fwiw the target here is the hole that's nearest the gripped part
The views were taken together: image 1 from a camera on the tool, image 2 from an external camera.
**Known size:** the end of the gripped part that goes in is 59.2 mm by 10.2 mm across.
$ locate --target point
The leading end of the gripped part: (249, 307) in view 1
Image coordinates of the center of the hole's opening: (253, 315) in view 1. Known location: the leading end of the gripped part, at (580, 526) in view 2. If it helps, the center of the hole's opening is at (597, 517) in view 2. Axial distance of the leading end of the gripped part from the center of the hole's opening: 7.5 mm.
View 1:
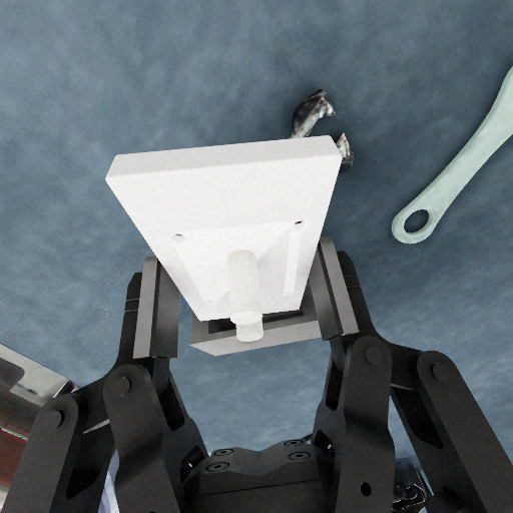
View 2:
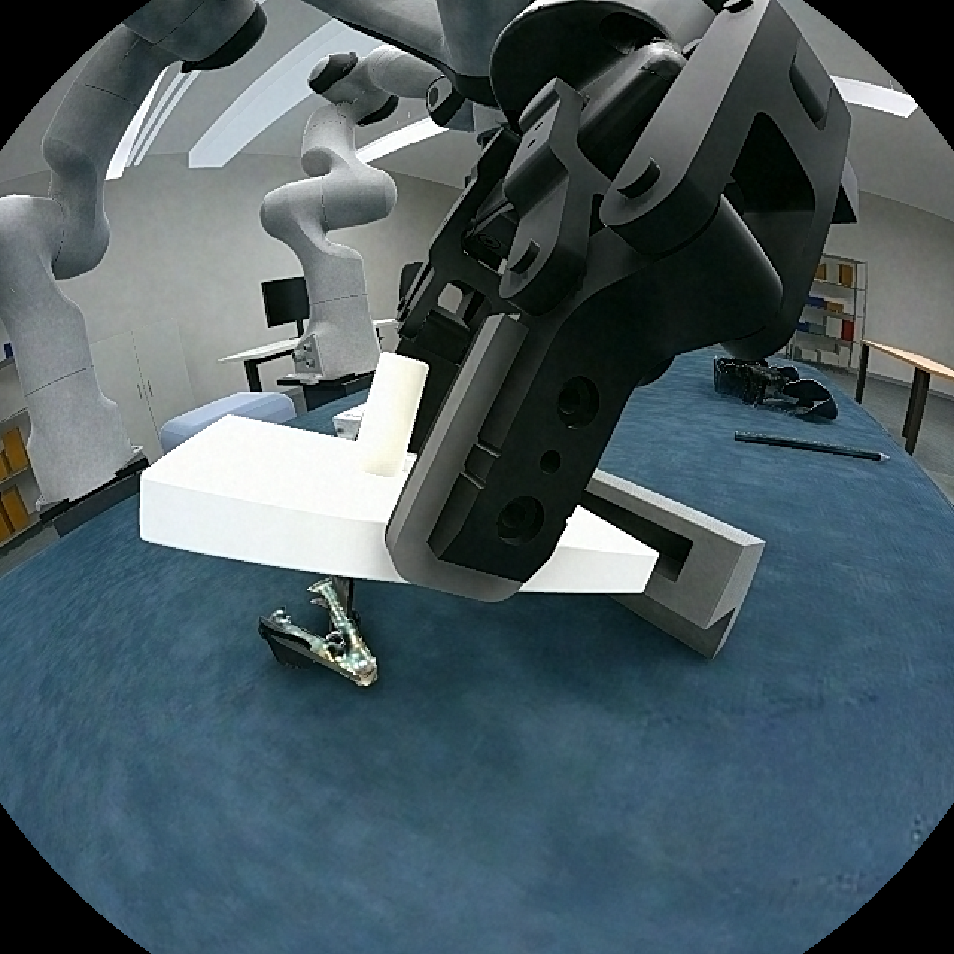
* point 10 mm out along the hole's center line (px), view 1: (248, 310)
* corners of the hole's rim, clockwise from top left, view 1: (208, 316), (299, 296), (303, 315), (208, 334)
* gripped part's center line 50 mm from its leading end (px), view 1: (241, 260)
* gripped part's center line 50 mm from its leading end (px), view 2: (409, 498)
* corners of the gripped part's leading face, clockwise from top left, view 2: (535, 479), (661, 554), (644, 593), (525, 507)
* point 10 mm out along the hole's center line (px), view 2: (578, 516)
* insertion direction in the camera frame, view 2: [0.76, 0.11, 0.63]
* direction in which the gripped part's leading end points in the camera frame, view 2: [0.89, 0.18, 0.43]
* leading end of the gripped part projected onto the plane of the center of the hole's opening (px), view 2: (595, 526)
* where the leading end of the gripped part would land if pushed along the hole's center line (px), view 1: (252, 311)

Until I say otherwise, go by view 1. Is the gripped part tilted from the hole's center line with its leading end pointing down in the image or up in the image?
down

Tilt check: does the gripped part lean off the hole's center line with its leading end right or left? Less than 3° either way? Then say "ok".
left

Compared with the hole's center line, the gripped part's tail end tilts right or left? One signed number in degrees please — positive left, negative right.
-14

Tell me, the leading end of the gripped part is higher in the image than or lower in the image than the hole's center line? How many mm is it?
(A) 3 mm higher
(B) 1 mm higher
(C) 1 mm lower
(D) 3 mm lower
A

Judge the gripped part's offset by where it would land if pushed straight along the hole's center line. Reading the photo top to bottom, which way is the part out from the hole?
Toward the top
